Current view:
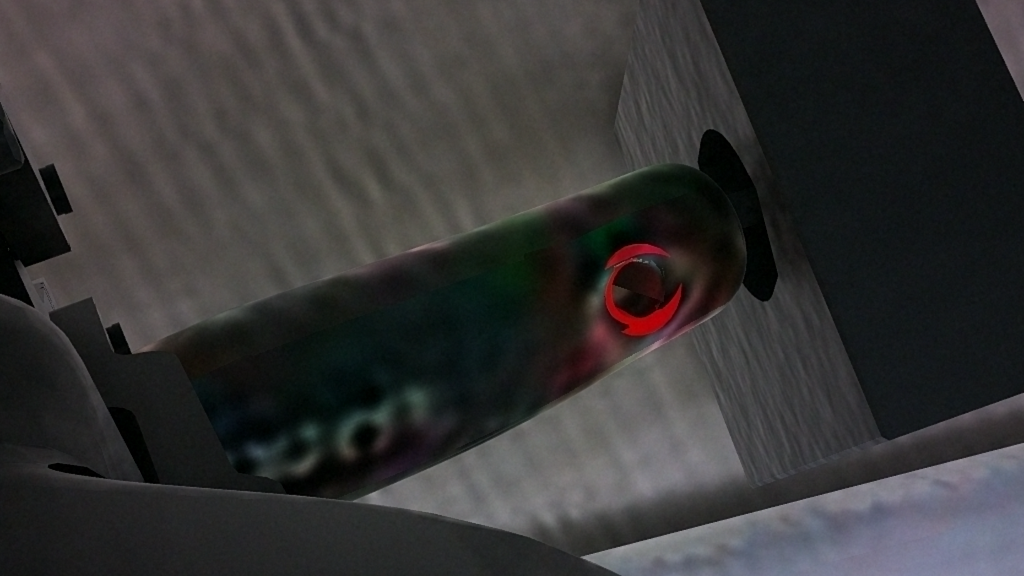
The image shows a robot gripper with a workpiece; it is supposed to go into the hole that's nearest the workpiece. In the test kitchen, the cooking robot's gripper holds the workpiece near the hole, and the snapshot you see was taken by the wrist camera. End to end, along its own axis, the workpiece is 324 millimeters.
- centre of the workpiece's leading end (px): [720, 220]
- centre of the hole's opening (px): [735, 215]
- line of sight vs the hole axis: 75°
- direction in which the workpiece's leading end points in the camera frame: [0.89, -0.40, 0.22]
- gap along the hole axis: 2.5 mm
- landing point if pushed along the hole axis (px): [735, 215]
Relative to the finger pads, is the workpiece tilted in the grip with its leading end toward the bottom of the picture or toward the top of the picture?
up
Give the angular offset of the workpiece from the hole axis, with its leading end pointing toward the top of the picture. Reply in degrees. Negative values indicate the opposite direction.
6
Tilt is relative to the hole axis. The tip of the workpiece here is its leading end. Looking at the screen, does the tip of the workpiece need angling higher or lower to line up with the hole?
Lower
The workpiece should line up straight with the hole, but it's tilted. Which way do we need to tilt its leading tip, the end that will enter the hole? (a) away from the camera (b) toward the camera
b
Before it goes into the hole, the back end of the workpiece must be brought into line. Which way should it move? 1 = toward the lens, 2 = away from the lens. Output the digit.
2
